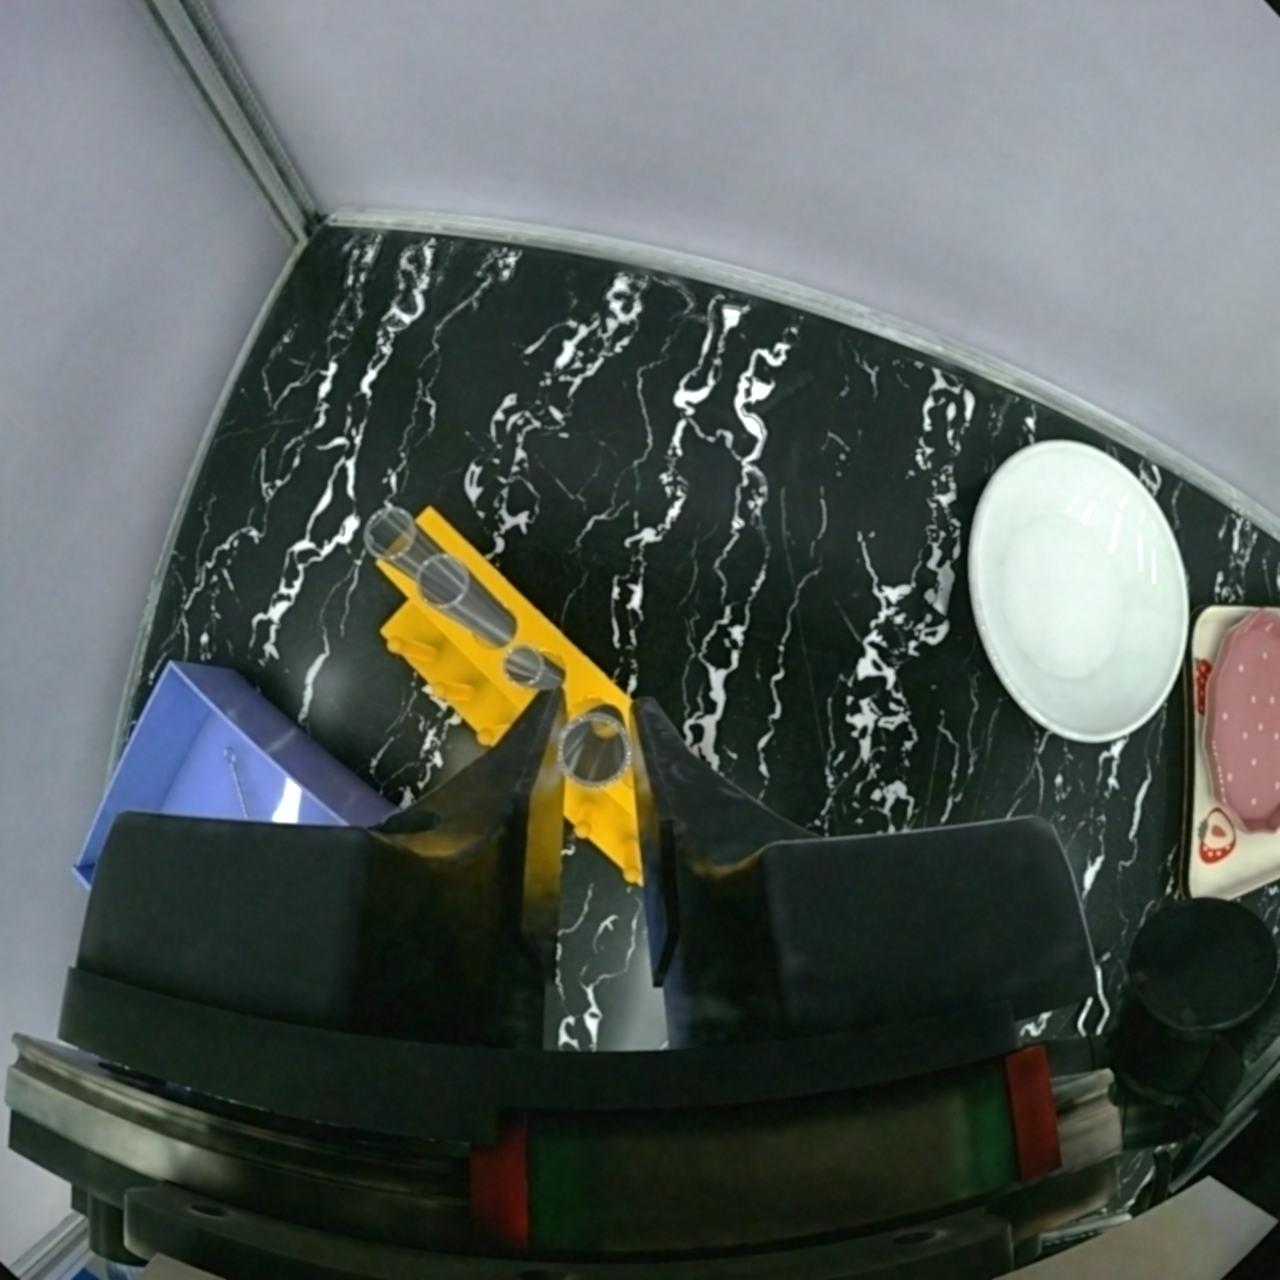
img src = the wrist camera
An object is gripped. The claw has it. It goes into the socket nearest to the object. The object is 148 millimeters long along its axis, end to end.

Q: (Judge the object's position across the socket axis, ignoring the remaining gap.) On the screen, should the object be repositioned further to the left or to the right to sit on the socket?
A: It should be repositioned further to the left.
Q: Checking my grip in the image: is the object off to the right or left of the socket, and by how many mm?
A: Right, 6.8 mm
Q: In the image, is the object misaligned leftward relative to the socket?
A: No
